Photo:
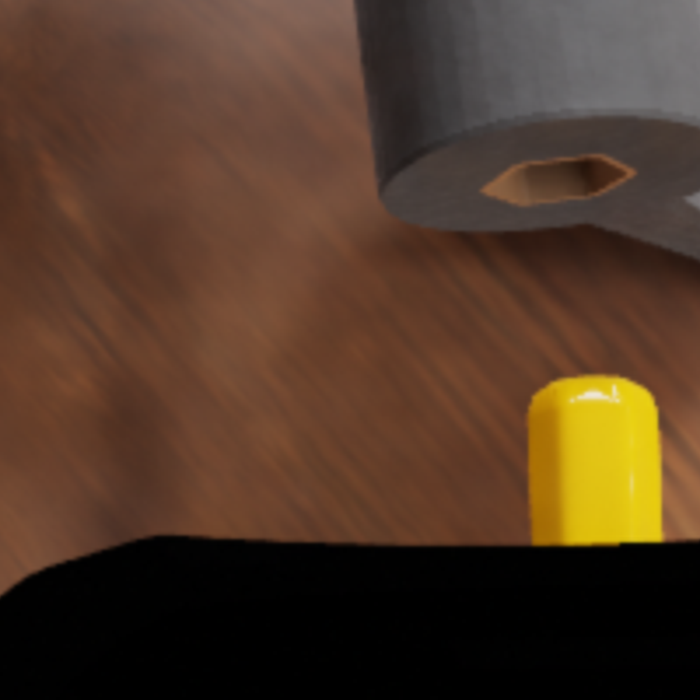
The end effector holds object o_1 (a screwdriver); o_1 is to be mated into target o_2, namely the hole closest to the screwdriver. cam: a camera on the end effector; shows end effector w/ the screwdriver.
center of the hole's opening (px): (558, 181)
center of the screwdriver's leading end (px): (591, 379)
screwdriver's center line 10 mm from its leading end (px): (595, 506)
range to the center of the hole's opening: 9.1 cm
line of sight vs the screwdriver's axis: 79 deg
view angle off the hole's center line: 72 deg
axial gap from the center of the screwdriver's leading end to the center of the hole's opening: 17 mm
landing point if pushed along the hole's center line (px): (560, 170)
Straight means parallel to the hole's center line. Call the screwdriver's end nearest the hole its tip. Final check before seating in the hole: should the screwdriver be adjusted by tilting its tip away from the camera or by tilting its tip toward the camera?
It should be adjusted by tilting its tip 3° toward the camera.
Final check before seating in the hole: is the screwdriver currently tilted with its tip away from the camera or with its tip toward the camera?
It is tilted with its tip 3° away from the camera.
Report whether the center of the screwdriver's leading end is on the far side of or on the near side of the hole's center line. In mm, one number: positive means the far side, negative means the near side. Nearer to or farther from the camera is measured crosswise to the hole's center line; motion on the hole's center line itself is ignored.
-3
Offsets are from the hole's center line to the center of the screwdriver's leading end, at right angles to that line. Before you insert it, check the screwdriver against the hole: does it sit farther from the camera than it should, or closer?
Closer
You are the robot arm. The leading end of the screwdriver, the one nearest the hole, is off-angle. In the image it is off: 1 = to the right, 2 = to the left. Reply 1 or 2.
1
